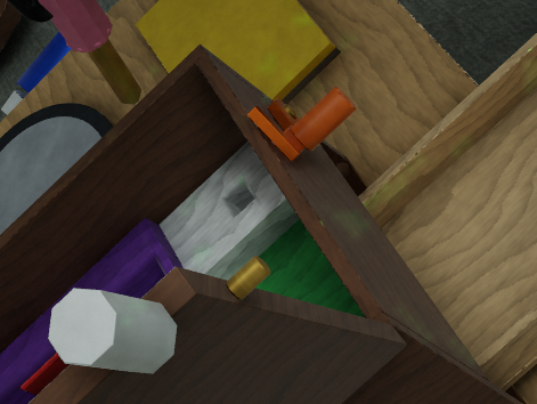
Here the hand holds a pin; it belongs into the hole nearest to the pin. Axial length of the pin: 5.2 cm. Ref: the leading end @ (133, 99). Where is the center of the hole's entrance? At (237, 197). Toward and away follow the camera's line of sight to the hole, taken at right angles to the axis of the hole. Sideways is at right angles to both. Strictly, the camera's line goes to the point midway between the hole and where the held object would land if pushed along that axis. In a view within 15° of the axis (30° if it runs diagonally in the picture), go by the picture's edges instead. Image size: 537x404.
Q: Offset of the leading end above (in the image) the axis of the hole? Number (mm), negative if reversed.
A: 5.8
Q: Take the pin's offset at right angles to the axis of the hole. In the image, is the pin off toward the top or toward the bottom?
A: Top
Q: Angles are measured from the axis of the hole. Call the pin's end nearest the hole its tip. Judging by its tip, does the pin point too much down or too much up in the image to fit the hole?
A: down
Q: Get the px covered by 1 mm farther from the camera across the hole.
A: 2.7
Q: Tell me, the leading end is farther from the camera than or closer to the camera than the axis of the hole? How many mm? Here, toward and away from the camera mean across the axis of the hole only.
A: 0.6 mm closer
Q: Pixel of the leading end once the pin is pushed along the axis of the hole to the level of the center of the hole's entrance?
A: (251, 180)
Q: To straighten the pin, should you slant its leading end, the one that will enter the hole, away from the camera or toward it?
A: toward
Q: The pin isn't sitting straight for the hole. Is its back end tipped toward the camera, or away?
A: Toward
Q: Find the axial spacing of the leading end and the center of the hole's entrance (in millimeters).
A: 52.7
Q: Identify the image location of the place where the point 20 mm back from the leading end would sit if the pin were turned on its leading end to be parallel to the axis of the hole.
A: (82, 64)
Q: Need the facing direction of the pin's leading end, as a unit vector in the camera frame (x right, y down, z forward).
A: [0.27, 0.51, 0.81]
